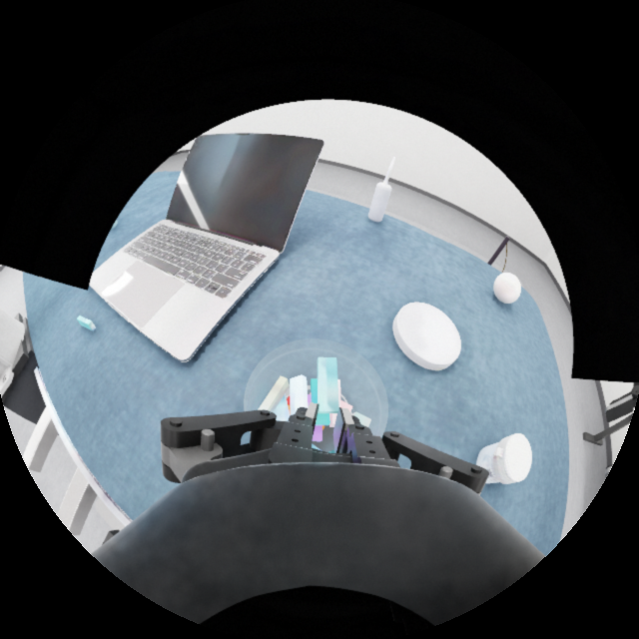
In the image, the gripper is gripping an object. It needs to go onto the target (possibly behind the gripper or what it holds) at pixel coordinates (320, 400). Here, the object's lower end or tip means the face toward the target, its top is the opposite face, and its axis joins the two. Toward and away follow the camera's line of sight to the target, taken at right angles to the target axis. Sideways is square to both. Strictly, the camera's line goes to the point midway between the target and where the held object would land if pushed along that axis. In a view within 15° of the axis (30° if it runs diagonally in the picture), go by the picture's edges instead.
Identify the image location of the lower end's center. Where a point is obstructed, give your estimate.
[327, 386]

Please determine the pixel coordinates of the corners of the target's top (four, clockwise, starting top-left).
[310, 378], [327, 378], [330, 423], [312, 424]

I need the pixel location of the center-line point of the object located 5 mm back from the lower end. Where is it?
[327, 384]

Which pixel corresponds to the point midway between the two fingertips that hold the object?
[326, 421]

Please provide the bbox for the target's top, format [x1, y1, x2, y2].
[310, 378, 330, 424]

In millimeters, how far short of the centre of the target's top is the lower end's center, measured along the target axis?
Hard to tell at this size: roughly 20 to 41 mm. A closer look would help.

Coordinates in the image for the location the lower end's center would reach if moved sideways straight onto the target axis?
[325, 388]

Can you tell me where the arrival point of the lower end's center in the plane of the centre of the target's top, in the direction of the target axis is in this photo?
[321, 398]

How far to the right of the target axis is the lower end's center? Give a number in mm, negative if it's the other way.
0.0

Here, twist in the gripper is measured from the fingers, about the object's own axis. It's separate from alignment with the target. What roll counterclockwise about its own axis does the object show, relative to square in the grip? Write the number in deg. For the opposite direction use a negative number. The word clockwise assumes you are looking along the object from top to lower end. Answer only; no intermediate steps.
11

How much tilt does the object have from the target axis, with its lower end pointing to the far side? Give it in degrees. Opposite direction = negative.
6

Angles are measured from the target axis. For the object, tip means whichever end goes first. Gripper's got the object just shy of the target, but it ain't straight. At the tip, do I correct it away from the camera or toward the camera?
Toward
